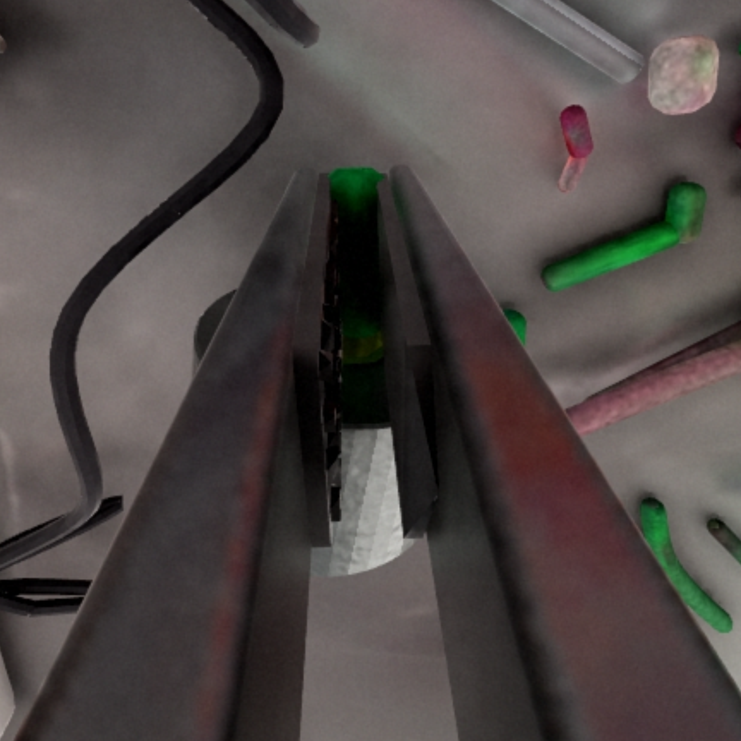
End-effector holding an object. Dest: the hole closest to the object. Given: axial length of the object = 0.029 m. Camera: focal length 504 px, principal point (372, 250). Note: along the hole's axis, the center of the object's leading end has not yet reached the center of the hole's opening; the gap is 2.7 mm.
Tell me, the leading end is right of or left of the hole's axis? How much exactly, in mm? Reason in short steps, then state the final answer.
Leading end at (359, 331), hole at (338, 333)
Gap along the axis ≈ 2.7 mm
Pushed straight in, it lands at (357, 344)
Its miss has a component of 20.3 px right
Scale that way ≈ 5.51 px/mm
Offset = 20.3 / 5.51 = 3.7 mm
Answer: Right, 3.7 mm
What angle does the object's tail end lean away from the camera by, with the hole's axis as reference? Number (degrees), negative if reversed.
7
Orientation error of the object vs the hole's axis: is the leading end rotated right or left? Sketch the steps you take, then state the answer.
Leading end at (359, 331)
20 mm back along its center line: (355, 219)
If it were straight, that would be at (378, 225)
The difference has a component of 23.4 px left
At about 6.02 px/mm, that's 23.4 / 6.02 = 3.9 mm
Its tail end leans asin(3.9 / 20) = 11° that way, so its leading end points right
Answer: Right
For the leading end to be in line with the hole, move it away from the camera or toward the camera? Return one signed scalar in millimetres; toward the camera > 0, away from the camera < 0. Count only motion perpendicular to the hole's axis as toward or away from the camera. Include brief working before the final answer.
Leading end at (359, 331), hole at (338, 333)
Gap along the axis ≈ 2.7 mm
Pushed straight in, it lands at (357, 344)
Its miss has a component of 8.3 px toward the camera
Scale that way ≈ 2.8 px/mm
Offset = 8.3 / 2.8 = 3.0 mm
Answer: -3.0
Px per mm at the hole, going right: 5.4
